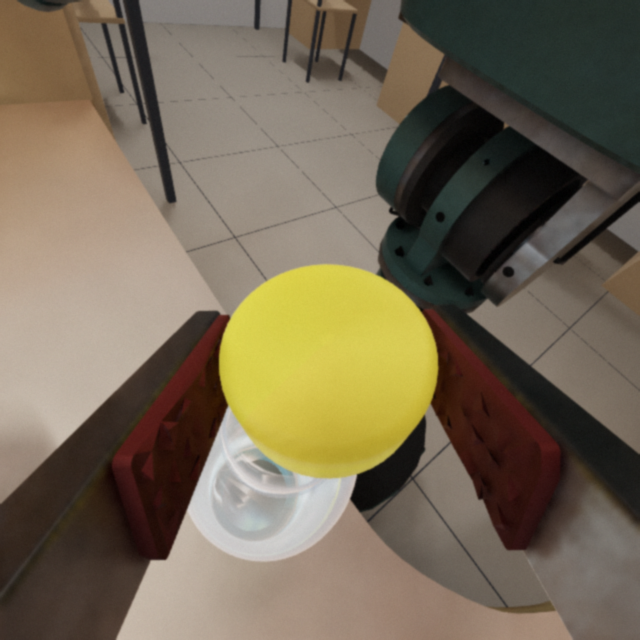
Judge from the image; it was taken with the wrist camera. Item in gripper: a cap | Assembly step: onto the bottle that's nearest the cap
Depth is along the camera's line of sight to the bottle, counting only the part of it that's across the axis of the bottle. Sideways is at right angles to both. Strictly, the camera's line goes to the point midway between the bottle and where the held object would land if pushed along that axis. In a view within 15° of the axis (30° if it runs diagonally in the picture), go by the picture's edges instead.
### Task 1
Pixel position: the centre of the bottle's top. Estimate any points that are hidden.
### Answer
(293,407)
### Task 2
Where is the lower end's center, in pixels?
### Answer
(326,378)
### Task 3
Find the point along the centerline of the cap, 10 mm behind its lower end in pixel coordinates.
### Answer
(327,358)
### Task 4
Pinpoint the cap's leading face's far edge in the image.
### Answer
(358,310)
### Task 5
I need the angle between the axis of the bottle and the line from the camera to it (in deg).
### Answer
19°
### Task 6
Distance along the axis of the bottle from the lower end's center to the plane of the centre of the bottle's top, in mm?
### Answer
16.8 mm
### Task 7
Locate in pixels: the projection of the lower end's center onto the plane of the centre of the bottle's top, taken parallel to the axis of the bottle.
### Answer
(312,403)
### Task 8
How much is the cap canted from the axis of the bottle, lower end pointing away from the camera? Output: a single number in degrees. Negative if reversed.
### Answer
+6
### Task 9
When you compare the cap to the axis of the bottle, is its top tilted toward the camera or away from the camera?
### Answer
Toward
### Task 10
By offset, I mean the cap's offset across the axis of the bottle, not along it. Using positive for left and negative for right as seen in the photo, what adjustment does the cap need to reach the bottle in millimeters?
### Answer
+4.0 mm
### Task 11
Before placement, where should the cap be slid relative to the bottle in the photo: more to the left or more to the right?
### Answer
It should be slid more to the left.
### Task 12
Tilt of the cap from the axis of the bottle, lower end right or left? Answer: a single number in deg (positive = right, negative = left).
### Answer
+11
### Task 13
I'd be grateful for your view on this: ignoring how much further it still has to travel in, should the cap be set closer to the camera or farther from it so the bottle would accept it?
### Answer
closer
